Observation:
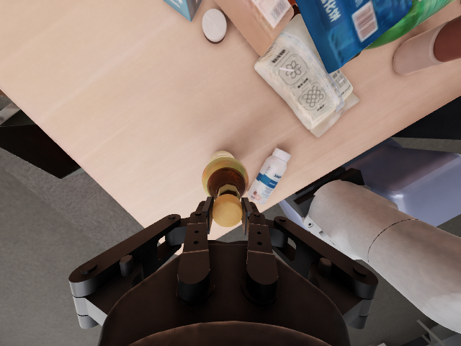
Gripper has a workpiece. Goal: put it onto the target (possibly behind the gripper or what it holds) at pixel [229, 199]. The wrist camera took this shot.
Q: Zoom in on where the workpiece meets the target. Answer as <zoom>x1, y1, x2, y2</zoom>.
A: <zoom>180, 140, 280, 240</zoom>
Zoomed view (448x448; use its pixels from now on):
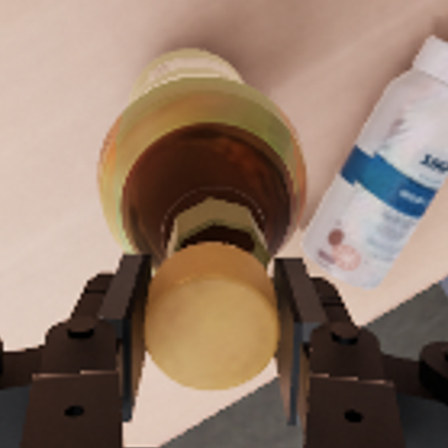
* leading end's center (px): (211,298)
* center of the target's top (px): (219,265)
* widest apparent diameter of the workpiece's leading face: 127 px
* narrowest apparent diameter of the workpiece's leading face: 111 px
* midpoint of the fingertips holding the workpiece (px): (212,303)
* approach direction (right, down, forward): [-0.09, -0.29, 0.95]
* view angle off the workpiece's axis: 31°
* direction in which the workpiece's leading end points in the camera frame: [-0.02, -0.30, 0.95]
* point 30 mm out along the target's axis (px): (231,336)
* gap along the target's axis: 0.23 cm
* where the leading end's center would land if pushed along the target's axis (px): (210,293)
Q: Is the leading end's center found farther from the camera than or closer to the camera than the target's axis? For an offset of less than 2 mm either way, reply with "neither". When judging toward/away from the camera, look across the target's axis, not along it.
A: farther
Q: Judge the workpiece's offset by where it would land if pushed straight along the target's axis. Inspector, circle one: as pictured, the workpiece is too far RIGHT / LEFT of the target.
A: Left
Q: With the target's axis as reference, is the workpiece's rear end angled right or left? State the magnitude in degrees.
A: left, 4°
